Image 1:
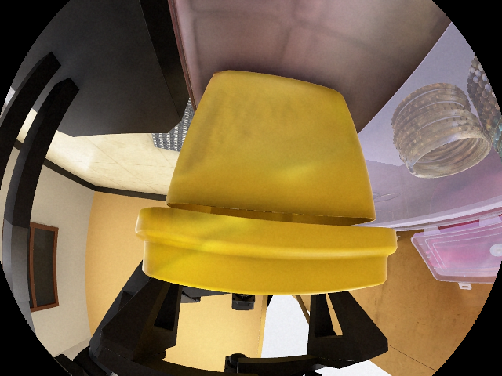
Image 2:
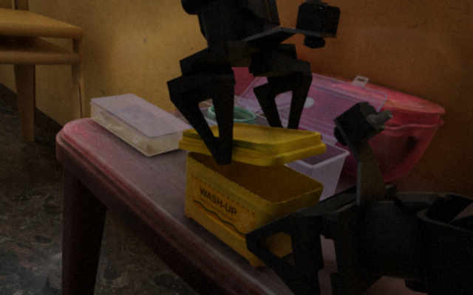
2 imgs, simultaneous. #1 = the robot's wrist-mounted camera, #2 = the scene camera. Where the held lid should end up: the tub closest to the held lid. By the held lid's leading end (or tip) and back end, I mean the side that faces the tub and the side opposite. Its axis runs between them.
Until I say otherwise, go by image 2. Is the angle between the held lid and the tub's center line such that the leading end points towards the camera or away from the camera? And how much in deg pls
towards, 7 degrees

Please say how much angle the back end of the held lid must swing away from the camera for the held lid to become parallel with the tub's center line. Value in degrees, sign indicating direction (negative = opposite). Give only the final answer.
-7

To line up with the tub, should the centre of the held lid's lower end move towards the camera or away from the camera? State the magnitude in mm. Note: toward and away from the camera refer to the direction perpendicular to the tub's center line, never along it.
towards, 3.5 mm

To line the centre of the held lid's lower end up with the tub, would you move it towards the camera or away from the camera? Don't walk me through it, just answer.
towards

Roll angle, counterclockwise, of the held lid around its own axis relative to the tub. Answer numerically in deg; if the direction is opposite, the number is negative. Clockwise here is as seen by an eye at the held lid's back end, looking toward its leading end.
-1

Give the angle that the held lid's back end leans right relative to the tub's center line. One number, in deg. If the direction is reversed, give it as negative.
-11

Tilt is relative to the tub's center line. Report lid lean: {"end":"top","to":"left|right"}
{"end":"top","to":"left"}
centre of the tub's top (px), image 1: [259, 227]
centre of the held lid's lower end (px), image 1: [255, 257]
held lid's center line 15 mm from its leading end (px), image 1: [253, 282]
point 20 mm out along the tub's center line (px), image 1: [257, 258]
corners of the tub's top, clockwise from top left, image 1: [150, 197], [389, 216], [291, 234], [207, 227]
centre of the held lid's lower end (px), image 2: [248, 149]
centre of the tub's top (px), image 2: [253, 169]
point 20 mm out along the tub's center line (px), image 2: [256, 150]
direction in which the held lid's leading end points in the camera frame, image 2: [0.02, 0.98, 0.19]
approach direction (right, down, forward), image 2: [-0.15, 0.93, 0.33]
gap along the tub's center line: 18.5 mm
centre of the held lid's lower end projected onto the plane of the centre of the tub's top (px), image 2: [245, 166]
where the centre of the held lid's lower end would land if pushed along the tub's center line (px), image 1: [257, 225]

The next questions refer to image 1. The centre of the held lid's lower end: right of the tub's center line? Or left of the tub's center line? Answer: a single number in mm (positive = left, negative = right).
1.1

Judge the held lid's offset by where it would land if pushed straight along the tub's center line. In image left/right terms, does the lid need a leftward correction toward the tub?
No
